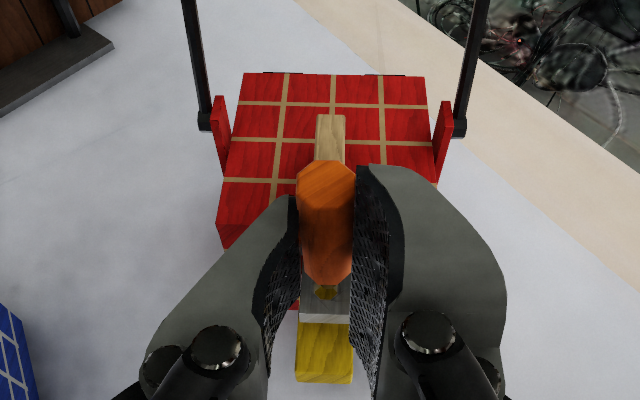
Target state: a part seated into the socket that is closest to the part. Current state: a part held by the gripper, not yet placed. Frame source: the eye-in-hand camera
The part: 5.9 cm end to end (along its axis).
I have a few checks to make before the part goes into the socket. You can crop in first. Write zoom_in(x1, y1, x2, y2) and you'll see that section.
zoom_in(260, 220, 370, 330)
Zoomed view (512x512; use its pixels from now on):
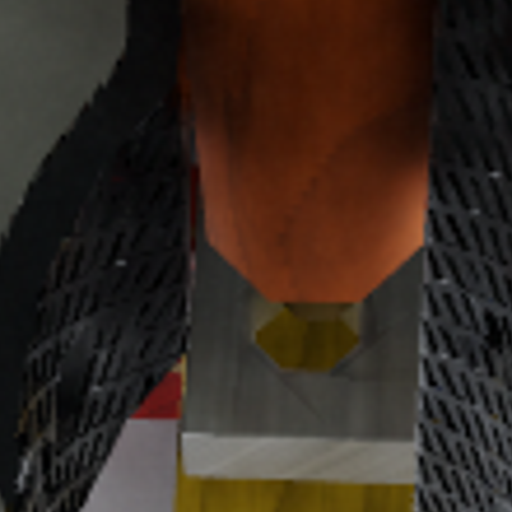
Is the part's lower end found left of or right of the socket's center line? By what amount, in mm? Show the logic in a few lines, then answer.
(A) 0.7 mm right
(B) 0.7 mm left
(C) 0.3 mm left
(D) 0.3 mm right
Bottom at x=318, y=298, socket at x=307, y=314
Gap along the axis ≈ 2.4 mm
Pushed straight in, it lands at x=318, y=314
Its miss has a component of 11.1 px right
Scale that way ≈ 14.8 px/mm
Offset = 11.1 / 14.8 = 0.7 mm
So: A
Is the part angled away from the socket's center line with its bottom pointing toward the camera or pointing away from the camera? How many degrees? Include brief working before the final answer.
If it were straight, the part would be seen about 27° from end-on
It's seen about 21° from end-on
Its rear end leans 27 - 21 = 6° toward the camera, so its bottom points away from the camera
So: Away, 6 deg
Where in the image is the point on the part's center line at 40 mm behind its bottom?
x=311, y=18
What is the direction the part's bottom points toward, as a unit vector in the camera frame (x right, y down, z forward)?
[0.02, 0.51, 0.86]
